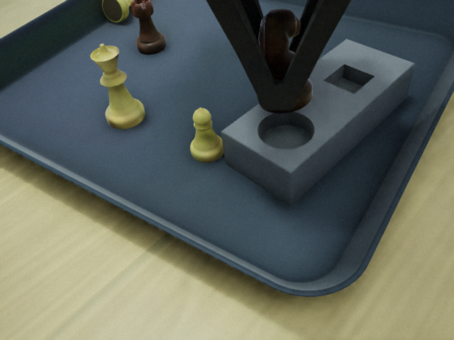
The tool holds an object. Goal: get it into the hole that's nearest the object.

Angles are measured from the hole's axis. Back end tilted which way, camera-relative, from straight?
Away from the camera.
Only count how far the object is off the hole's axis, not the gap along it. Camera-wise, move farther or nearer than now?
Nearer
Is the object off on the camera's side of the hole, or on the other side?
the other side
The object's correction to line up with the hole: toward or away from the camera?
Toward
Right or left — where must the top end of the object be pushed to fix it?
It must be pushed to the right.
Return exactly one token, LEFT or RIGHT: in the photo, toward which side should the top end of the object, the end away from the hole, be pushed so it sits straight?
RIGHT
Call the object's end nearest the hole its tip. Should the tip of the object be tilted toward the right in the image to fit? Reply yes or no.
no
